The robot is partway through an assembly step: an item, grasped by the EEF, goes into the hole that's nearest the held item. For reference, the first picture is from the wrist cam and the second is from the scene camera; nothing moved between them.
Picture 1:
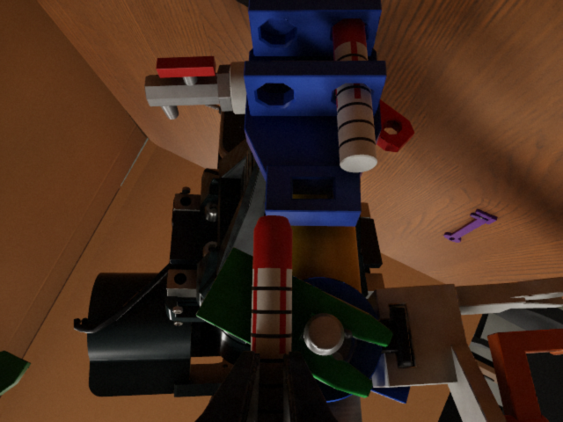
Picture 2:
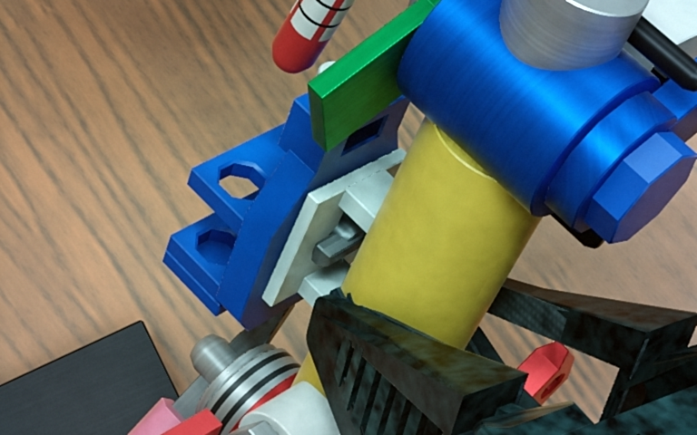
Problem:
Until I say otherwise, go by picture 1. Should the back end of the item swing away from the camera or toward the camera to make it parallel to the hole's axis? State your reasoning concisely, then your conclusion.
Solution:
If it were straight, the item would be seen about 69° from end-on
It's seen about 80° from end-on
Its back end leans 80 - 69 = 11° away from the camera, so its leading end points toward the camera
So: Toward
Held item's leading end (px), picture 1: [273, 217]
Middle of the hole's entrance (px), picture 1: [275, 95]
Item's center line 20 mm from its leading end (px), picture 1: [271, 305]
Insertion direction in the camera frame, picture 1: [0.01, -0.93, 0.37]
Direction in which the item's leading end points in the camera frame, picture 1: [0.01, -0.98, 0.19]
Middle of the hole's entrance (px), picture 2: [243, 179]
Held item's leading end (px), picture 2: [288, 60]
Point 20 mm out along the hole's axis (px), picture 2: [268, 111]
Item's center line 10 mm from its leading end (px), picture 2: [308, 28]
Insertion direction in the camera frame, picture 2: [-0.29, 0.66, 0.70]
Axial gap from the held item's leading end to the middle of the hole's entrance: 34.1 mm
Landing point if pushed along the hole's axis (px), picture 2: [243, 180]
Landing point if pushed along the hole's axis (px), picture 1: [275, 96]
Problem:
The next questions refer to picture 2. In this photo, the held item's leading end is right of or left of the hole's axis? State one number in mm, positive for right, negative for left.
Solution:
+0.1
